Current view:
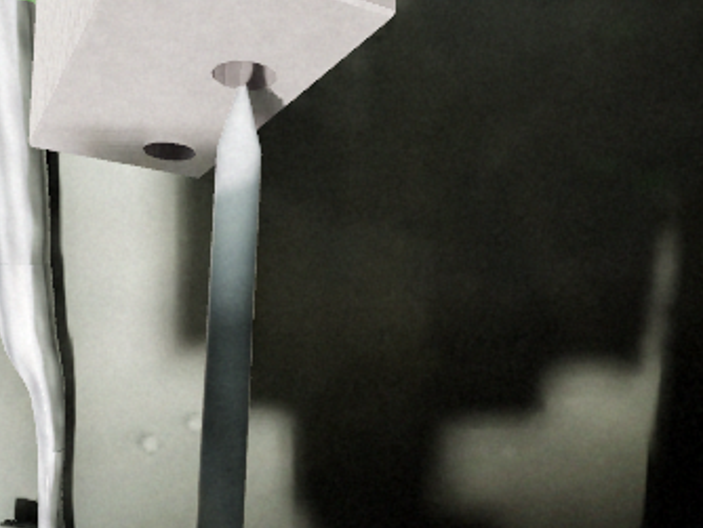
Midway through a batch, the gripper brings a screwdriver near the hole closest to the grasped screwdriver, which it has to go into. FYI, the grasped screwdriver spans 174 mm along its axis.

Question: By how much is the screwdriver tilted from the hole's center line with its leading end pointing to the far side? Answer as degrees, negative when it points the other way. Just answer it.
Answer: 7
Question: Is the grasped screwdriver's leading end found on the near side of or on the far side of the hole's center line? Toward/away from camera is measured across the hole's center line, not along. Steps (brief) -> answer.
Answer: Leading end at (242, 88), hole at (244, 75)
Gap along the axis ≈ 3.1 mm
Pushed straight in, it lands at (243, 62)
Its miss has a component of 13.2 px to the near side
Scale that way ≈ 3.77 px/mm
Offset = 13.2 / 3.77 = 3.5 mm
So: Near side
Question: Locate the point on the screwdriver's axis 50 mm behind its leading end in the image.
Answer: (223, 512)
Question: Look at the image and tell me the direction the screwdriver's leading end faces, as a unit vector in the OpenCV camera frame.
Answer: [0.03, -0.98, 0.18]
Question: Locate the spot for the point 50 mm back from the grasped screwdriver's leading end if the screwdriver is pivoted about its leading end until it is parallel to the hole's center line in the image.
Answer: (225, 512)
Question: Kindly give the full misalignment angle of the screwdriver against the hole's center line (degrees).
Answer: 7 degrees
